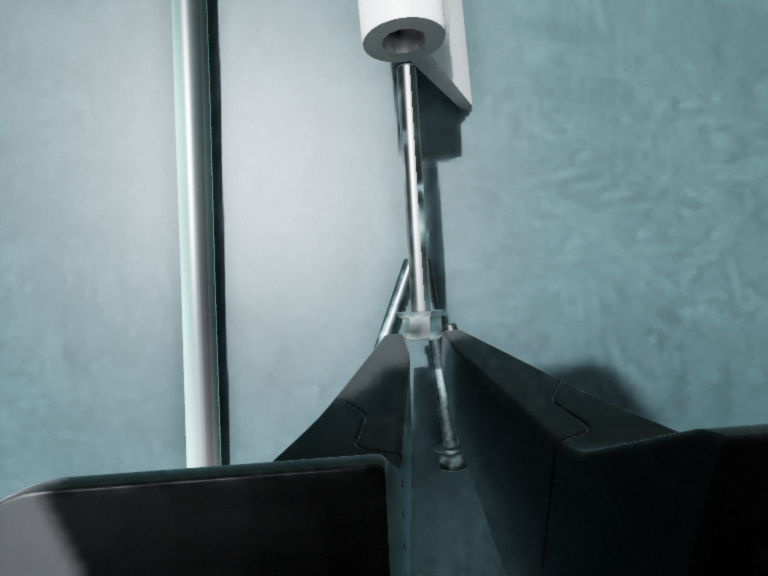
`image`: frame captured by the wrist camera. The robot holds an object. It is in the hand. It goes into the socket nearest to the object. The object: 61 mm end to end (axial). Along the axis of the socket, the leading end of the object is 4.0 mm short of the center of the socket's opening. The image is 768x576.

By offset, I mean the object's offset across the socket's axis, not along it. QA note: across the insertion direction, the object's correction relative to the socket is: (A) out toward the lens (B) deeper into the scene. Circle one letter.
A
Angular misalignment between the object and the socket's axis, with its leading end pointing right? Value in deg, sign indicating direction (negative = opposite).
1.8
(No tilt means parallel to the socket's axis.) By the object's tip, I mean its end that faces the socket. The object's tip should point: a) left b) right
a
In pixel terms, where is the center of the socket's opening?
(404, 41)
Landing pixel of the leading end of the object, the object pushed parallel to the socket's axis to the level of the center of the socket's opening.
(404, 49)
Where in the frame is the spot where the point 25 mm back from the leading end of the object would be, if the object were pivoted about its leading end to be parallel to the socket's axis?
(416, 178)
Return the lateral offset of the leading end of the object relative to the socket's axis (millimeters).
3.2
